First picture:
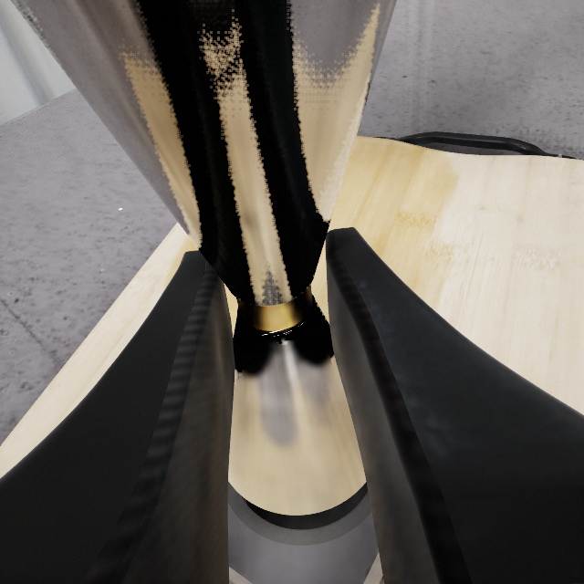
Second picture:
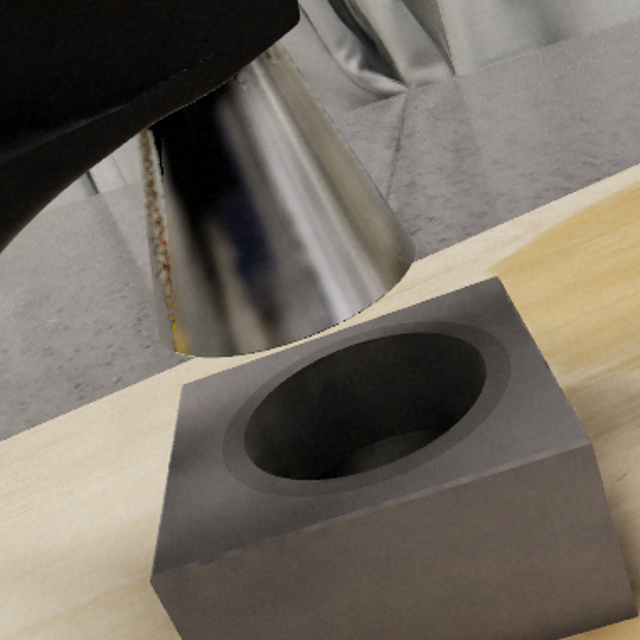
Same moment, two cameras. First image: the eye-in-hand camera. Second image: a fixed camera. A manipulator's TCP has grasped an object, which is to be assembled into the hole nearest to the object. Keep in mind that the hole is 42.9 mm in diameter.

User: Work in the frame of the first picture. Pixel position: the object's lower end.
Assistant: (298, 431)
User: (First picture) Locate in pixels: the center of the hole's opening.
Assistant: (303, 453)
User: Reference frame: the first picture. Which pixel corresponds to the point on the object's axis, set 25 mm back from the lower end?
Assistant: (288, 374)
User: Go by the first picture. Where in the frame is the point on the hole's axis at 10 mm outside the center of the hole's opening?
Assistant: (299, 438)
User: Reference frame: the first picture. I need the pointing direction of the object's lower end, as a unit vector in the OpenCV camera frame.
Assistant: [0.10, 0.69, 0.72]
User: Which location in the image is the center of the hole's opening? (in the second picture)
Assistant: (361, 400)
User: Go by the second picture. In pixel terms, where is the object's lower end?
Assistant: (284, 286)
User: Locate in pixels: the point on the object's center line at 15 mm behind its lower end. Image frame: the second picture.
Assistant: (251, 196)
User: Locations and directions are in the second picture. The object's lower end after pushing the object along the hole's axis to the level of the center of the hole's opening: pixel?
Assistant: (339, 421)
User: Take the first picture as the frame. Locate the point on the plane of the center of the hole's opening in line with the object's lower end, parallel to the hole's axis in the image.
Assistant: (308, 473)
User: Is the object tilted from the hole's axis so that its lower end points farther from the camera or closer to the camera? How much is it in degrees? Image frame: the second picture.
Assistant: 1° farther
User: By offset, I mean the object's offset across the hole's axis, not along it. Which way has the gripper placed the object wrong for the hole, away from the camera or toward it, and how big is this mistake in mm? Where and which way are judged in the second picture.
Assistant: Toward the camera, 4.0 mm.
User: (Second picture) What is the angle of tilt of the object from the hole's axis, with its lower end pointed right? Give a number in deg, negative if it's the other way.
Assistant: -2
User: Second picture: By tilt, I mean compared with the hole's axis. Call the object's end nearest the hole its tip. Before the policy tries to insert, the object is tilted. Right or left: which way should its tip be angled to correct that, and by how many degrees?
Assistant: Right, 2 degrees
